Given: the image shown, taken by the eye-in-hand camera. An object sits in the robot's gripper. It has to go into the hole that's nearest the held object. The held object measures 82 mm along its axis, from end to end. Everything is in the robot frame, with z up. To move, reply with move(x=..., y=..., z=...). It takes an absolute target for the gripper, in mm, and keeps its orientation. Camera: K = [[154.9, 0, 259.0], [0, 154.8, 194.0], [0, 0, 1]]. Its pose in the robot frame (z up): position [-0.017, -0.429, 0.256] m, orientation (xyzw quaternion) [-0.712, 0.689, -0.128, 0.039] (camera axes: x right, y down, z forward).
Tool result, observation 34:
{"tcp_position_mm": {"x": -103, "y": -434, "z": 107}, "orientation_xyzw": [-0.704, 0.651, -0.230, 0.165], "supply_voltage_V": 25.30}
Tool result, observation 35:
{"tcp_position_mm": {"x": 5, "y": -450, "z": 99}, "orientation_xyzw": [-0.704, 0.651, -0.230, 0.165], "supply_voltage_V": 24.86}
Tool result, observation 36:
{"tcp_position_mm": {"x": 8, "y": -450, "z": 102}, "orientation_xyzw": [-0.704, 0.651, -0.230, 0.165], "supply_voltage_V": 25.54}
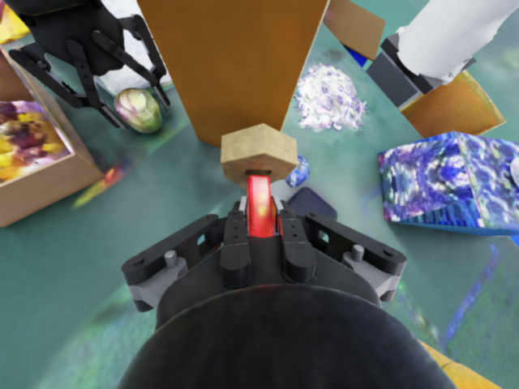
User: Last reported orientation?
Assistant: [-0.704, 0.651, -0.230, 0.165]
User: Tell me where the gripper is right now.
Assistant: {"x": 8, "y": -450, "z": 102}
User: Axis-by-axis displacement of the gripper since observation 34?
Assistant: {"x": 111, "y": -16, "z": -5}
